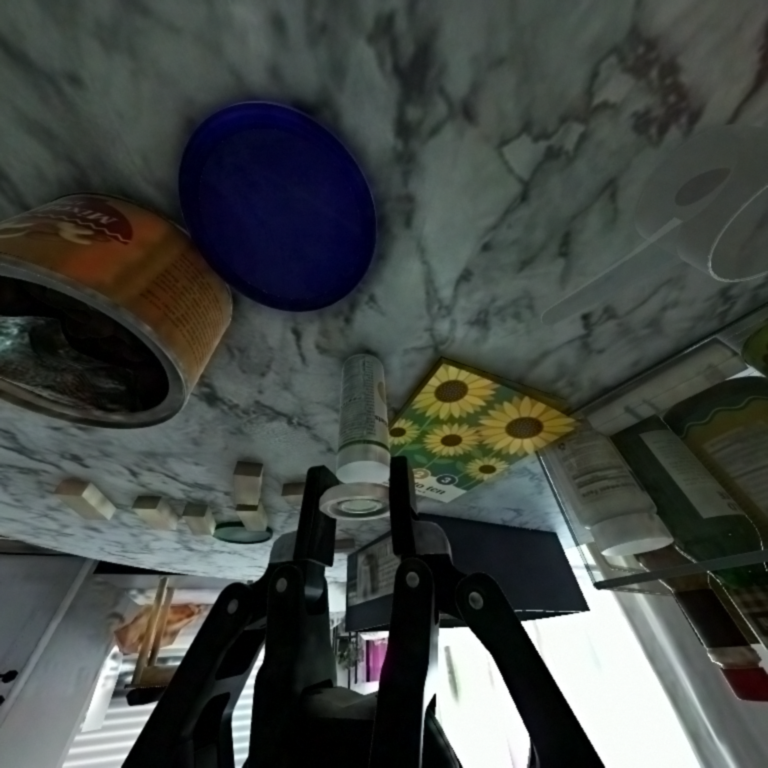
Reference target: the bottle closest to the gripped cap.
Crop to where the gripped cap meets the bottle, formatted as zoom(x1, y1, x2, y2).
zoom(260, 380, 420, 540)
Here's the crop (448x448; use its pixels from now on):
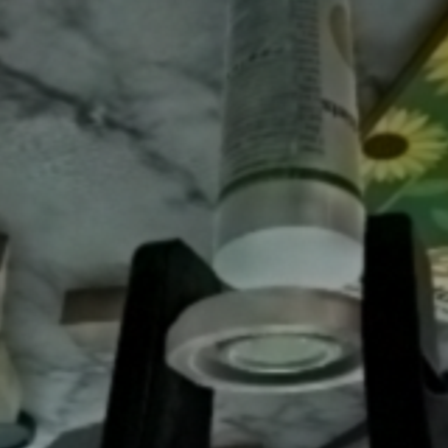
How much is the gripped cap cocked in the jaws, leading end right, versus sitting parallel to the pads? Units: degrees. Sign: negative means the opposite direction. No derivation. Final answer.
-1.4
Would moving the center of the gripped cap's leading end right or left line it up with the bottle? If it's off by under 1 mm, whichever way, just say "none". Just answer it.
Right
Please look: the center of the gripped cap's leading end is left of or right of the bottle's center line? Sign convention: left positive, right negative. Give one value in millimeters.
1.8
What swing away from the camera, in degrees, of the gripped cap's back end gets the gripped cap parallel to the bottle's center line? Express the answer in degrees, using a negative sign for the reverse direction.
-3.7
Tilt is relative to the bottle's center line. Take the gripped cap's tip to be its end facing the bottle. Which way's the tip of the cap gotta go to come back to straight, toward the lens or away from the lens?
Away
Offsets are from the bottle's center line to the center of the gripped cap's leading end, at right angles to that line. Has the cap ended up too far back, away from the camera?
No
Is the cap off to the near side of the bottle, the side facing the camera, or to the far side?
near
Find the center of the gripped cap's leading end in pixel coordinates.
[279, 323]
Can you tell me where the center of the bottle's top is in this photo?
[290, 264]
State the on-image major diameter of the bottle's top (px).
157 px
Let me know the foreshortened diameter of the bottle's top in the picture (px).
72 px
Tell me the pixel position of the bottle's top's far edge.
[290, 298]
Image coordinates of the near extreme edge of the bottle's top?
[291, 225]
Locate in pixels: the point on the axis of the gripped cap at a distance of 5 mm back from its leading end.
[279, 356]
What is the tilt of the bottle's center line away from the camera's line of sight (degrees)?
63.8°
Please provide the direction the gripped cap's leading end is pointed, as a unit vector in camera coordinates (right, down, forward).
[-0.04, -0.77, 0.64]
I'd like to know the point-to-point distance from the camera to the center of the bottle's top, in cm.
15.9 cm
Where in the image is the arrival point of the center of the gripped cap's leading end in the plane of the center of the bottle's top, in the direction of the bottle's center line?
[280, 216]
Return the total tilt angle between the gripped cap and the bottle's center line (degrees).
3.7°
